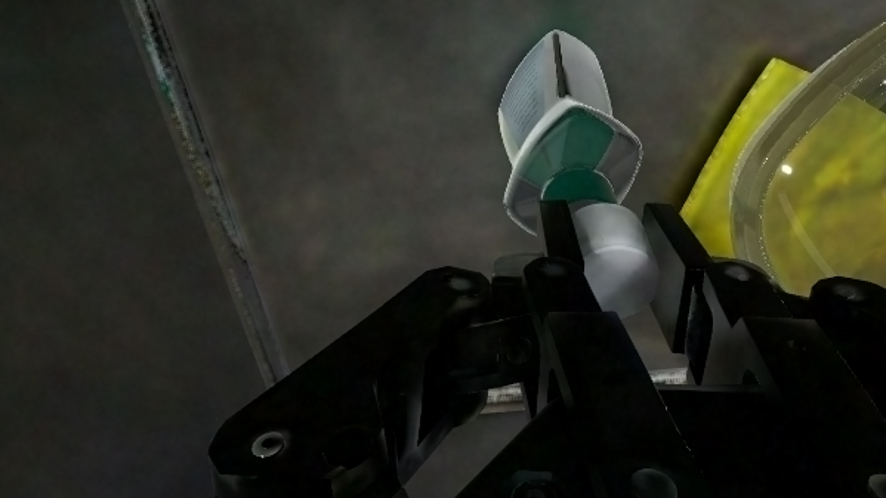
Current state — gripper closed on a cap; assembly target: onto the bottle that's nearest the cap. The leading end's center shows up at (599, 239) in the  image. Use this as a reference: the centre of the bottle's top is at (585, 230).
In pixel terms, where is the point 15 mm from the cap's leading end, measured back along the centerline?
(610, 276)
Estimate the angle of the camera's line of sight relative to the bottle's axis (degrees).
31°
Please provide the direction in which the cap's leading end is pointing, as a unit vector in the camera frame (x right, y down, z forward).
[0.00, -0.54, 0.84]
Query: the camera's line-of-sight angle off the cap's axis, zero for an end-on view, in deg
37°
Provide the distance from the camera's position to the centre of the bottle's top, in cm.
17.0 cm
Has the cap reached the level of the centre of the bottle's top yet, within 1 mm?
Yes
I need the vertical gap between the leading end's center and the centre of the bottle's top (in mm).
1.0 mm
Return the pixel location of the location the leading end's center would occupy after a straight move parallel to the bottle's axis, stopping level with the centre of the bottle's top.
(599, 237)
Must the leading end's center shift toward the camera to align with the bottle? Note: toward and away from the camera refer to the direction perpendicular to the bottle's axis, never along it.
Yes
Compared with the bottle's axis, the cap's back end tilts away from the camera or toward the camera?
Away
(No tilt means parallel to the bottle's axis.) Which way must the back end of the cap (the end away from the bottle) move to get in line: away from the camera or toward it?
Toward it
